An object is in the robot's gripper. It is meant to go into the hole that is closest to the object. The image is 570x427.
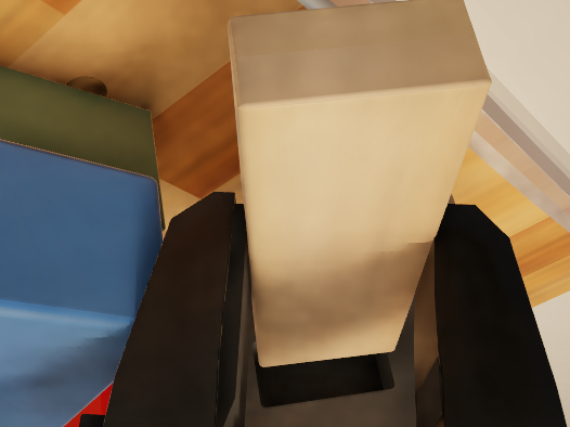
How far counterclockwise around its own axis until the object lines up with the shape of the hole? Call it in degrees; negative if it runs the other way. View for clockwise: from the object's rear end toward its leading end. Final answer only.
2
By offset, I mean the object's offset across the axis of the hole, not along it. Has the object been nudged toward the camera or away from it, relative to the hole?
Away from it
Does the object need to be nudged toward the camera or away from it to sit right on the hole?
Toward it
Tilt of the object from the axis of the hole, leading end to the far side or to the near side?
far side
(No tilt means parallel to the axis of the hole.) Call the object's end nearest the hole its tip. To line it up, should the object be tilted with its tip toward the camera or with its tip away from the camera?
Tilt it 2° with its tip toward the camera.
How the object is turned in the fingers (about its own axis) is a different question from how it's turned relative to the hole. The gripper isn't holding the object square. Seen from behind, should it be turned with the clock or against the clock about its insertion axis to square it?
It should be turned with the clock.
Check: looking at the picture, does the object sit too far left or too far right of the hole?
Too far left
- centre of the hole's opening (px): [322, 364]
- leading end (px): [322, 329]
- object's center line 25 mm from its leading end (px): [327, 276]
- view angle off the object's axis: 23°
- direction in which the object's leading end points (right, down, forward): [0.00, 0.52, 0.86]
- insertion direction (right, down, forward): [-0.02, 0.55, 0.84]
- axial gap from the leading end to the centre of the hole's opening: 10.1 mm
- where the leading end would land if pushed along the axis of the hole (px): [320, 348]
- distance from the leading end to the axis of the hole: 4.0 mm
